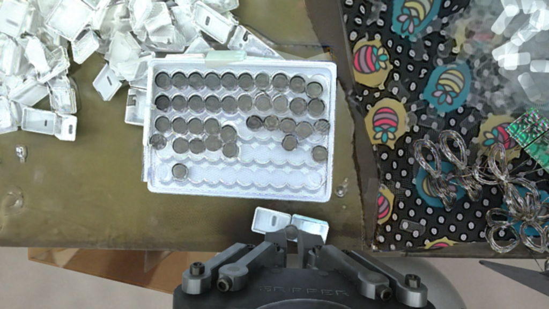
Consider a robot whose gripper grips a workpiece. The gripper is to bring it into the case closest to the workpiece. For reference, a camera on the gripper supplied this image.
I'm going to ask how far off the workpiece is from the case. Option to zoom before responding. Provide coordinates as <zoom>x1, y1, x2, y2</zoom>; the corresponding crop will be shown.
<zoom>230, 170, 350, 290</zoom>
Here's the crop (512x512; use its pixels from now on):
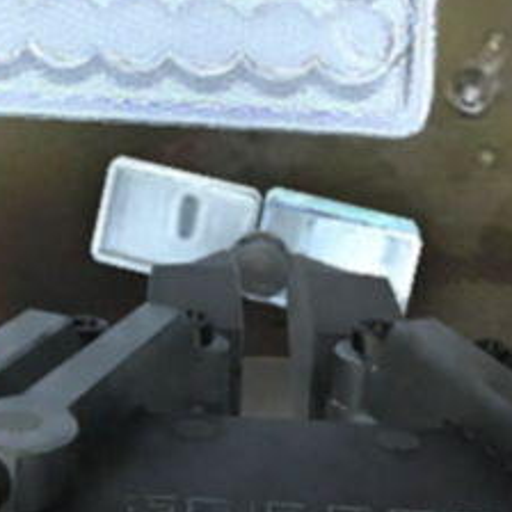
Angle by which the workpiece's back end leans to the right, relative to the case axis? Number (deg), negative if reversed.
+5
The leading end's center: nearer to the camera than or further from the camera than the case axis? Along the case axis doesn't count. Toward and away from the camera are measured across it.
nearer
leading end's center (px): (259, 261)
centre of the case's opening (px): (332, 266)
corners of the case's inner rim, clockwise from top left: (272, 206), (414, 241), (393, 327), (252, 291)
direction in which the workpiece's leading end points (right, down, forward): [0.02, -0.08, 1.00]
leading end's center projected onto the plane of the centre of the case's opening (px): (260, 254)
